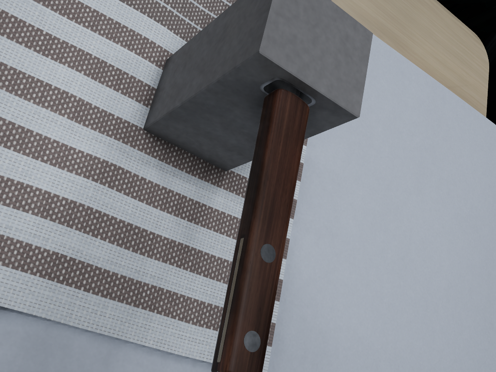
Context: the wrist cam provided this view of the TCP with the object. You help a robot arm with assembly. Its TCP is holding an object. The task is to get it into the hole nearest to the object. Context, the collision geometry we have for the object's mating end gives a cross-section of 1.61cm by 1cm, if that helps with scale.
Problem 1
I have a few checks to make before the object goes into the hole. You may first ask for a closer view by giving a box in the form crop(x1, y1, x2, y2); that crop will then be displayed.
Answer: crop(180, 30, 380, 230)
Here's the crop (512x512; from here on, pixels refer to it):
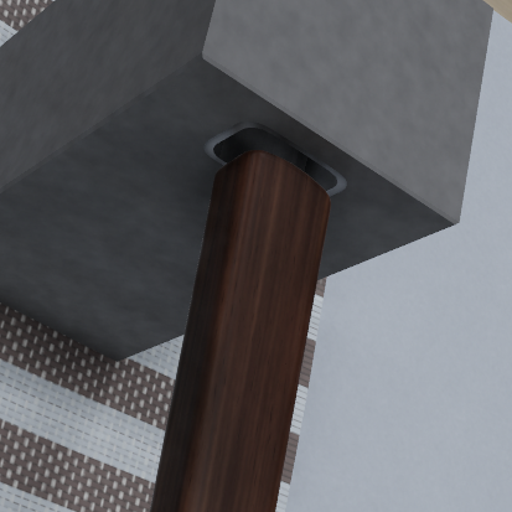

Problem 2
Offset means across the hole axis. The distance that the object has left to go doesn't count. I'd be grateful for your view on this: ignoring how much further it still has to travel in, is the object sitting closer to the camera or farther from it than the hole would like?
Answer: closer

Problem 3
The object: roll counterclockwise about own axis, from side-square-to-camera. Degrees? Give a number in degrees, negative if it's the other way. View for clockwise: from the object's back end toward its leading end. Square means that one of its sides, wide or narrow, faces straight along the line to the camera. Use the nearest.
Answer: -34

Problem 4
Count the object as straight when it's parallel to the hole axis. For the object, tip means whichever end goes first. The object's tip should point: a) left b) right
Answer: b

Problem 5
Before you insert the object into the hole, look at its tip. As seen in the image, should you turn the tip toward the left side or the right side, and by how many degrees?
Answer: The right side, 2 degrees

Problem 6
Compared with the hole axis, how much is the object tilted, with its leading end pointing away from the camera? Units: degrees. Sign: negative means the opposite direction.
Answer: 4
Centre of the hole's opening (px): (275, 165)
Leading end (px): (275, 176)
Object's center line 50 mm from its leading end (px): (215, 495)
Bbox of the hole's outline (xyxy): [213, 128, 337, 201]
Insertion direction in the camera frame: [0.22, -0.90, 0.38]
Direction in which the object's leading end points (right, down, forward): [0.19, -0.88, 0.45]
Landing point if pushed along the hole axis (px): (280, 156)
